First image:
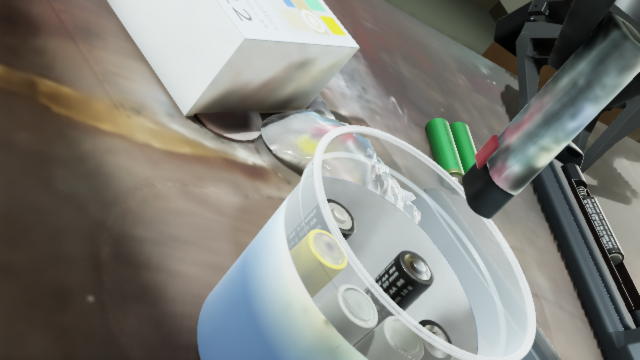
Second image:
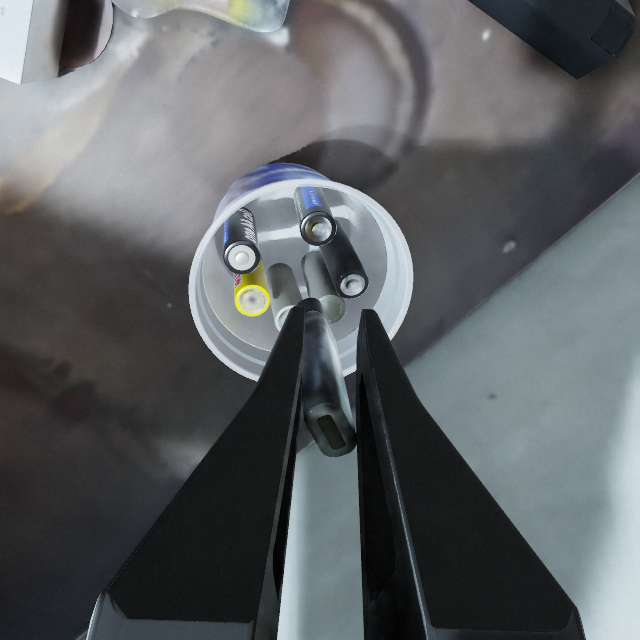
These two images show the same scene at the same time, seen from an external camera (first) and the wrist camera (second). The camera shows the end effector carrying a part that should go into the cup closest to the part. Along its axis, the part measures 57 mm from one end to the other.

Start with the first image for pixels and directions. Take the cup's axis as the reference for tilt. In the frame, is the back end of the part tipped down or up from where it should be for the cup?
up
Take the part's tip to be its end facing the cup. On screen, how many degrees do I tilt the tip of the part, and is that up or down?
5°, up
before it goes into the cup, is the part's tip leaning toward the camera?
no
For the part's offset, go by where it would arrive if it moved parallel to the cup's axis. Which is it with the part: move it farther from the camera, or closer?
Move it farther from the camera, 1 mm.
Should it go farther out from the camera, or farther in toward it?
Farther out from the camera, 1 mm.
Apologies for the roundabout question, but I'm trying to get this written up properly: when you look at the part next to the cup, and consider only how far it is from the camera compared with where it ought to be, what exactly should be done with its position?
Move it farther from the camera
